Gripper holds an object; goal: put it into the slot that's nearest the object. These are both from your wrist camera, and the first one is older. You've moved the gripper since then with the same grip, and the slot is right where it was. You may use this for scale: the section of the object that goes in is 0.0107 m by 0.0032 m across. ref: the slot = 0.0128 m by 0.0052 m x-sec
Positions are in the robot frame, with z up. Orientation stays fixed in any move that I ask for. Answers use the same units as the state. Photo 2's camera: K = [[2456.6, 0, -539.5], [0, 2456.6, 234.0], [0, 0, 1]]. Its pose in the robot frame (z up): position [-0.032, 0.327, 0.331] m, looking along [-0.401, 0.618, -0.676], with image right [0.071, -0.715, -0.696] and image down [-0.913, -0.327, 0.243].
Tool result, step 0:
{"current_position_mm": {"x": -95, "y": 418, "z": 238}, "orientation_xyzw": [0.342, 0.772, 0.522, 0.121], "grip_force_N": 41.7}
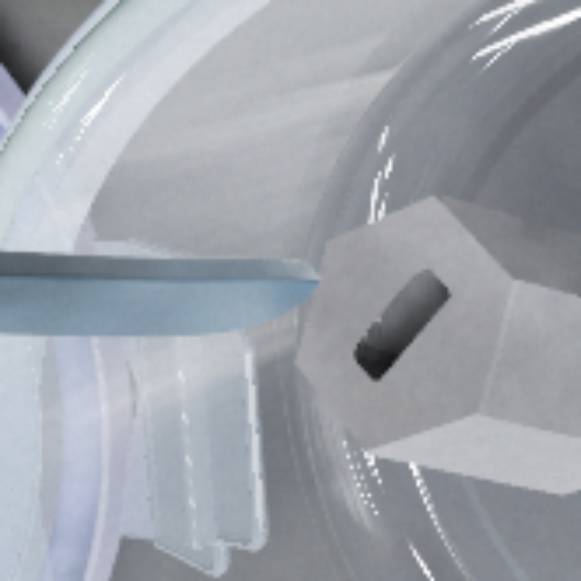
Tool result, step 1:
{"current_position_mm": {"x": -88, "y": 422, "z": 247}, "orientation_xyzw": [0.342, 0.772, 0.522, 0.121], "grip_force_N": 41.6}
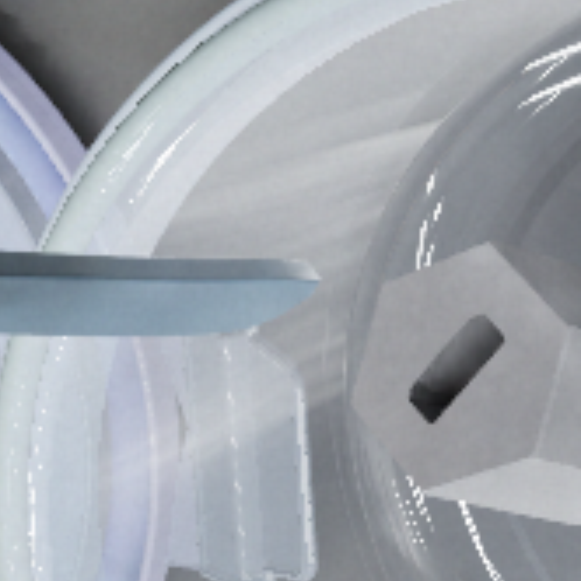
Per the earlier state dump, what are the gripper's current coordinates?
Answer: {"x": -88, "y": 422, "z": 247}
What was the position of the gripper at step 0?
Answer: {"x": -95, "y": 418, "z": 238}
